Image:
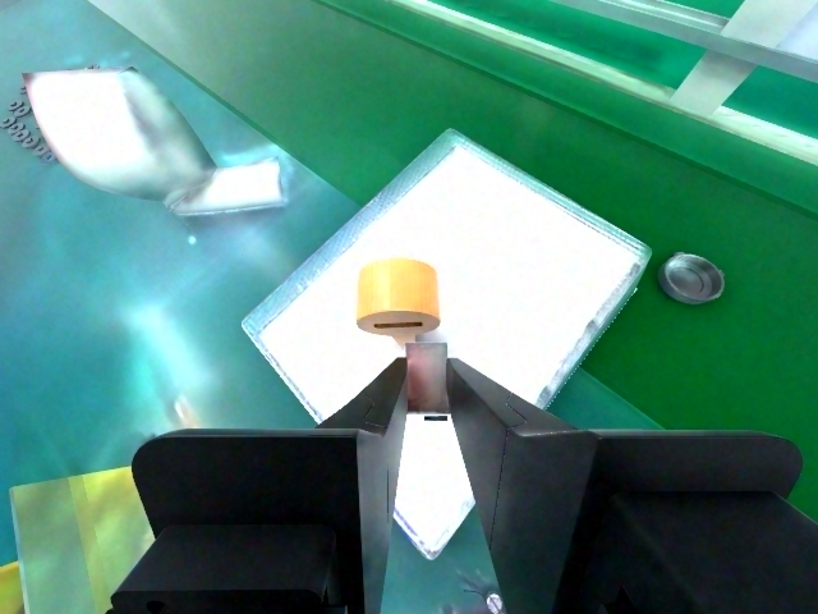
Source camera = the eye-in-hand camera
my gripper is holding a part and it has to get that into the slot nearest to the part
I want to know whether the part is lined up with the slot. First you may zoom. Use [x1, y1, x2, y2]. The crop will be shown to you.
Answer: [320, 260, 480, 420]
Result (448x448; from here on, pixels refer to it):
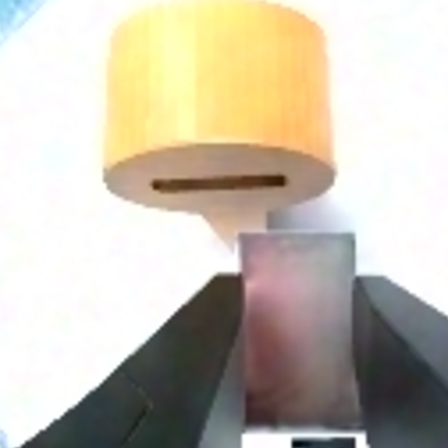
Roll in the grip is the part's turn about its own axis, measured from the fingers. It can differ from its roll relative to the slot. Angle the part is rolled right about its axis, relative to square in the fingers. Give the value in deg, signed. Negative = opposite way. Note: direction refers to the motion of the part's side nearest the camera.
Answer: -2
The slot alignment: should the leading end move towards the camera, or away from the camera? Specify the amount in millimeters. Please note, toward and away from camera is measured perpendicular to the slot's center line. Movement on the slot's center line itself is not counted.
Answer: 3 mm towards
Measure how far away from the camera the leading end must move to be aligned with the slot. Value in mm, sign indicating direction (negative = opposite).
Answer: -3
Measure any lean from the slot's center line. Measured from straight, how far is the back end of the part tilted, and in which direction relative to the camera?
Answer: 3°, toward the camera
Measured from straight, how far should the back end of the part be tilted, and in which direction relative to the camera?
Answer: 3°, away from the camera
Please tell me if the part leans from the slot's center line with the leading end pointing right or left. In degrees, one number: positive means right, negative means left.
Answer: 1
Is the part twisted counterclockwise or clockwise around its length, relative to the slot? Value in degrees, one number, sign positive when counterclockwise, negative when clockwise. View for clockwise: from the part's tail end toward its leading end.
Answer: -5
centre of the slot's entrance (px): (220, 183)
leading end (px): (294, 233)
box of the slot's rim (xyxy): [151, 174, 289, 192]
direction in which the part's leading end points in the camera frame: [0.00, -0.91, 0.41]
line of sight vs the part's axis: 73°
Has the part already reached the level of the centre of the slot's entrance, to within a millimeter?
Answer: no
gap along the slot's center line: 7 mm
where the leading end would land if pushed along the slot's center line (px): (292, 187)
